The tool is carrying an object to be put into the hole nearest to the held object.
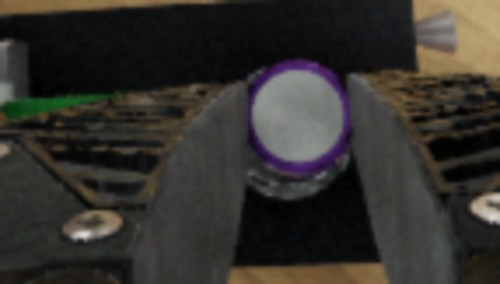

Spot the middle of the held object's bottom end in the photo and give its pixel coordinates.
(299, 123)
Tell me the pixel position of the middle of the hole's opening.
(287, 131)
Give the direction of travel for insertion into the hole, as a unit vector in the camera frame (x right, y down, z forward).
[0.10, 0.12, 0.99]
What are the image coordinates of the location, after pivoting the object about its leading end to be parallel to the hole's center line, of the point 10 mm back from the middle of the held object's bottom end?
(299, 127)
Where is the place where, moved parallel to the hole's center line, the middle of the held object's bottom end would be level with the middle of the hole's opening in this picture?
(299, 122)
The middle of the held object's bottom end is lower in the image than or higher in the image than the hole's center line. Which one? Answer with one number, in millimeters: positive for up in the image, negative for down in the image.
+1.5
